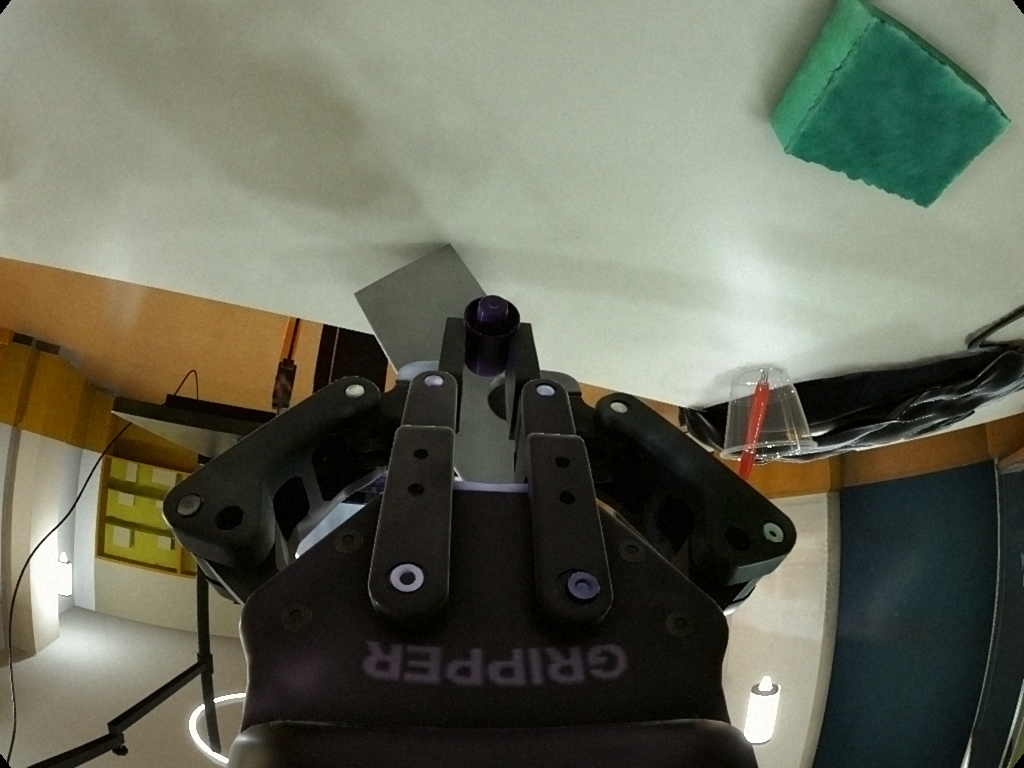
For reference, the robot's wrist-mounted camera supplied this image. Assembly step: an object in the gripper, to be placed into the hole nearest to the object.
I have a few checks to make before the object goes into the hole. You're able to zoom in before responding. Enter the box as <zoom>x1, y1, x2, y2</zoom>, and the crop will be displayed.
<zoom>400, 230, 620, 450</zoom>
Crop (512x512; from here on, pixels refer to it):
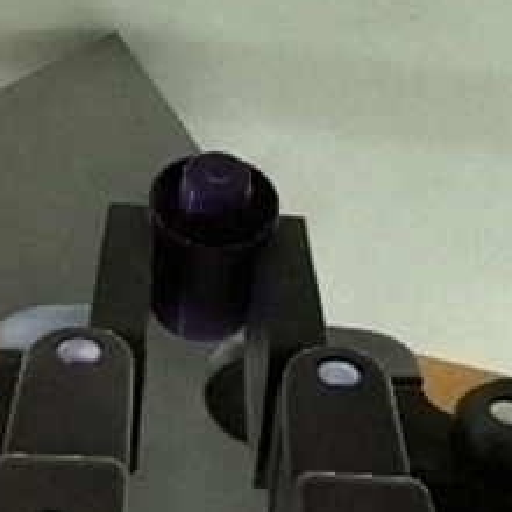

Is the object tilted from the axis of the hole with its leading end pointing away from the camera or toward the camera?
toward

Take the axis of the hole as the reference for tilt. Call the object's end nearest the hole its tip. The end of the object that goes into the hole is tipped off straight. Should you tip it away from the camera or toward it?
away

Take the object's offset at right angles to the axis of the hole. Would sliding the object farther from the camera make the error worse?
Yes

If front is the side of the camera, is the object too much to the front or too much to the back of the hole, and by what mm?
Too much to the back, 2.9 mm.
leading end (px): x=200, y=301
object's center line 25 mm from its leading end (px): x=215, y=193
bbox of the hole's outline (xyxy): [202, 330, 321, 445]
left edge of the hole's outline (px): x=204, y=374
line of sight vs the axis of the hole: 15.9°
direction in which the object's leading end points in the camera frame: [-0.13, 0.55, 0.83]
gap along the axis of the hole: 31.1 mm
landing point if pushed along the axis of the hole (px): x=195, y=357
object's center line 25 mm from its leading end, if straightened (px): x=206, y=237
